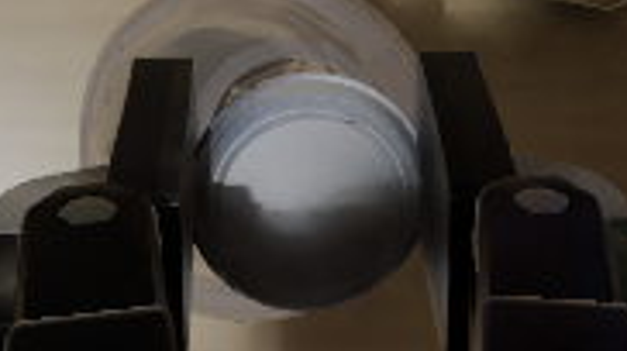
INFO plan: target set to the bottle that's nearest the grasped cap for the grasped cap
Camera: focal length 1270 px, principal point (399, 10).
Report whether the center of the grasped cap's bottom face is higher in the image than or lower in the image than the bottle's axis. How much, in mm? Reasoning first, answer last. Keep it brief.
Leading end at (309, 186), bottle at (296, 144)
Gap along the axis ≈ 31.1 mm
Pushed straight on, it lands at (279, 176)
Its miss has a component of 32.4 px toward the bottom of the picture
Scale that way ≈ 6.85 px/mm
Offset = 32.4 / 6.85 = 4.7 mm
Answer: lower, 4.7 mm

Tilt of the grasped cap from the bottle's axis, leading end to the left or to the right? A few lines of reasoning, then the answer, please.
Leading end at (309, 186)
10 mm back along its center line: (312, 199)
If it were straight, that would be at (321, 191)
The difference has a component of 9.0 px to the left
At about 8.64 px/mm, that's 9.0 / 8.64 = 1.0 mm
Its tail end leans asin(1.0 / 10) = 6° that way, so its leading end points to the right
Answer: right

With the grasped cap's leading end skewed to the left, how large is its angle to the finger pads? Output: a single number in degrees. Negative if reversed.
0

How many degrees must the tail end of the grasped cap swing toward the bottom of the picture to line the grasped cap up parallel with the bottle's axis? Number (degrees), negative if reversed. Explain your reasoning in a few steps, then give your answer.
Leading end at (309, 186)
10 mm back along its center line: (312, 199)
If it were straight, that would be at (321, 191)
The difference has a component of 8.2 px toward the bottom of the picture
At about 8.78 px/mm, that's 8.2 / 8.78 = 0.9 mm
Its tail end leans asin(0.9 / 10) = 5° that way, so its leading end points toward the top of the picture
Answer: -5

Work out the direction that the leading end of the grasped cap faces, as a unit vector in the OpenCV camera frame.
[-0.10, 0.00, 0.99]

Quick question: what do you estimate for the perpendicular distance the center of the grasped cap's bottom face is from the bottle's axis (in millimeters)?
5.3 mm
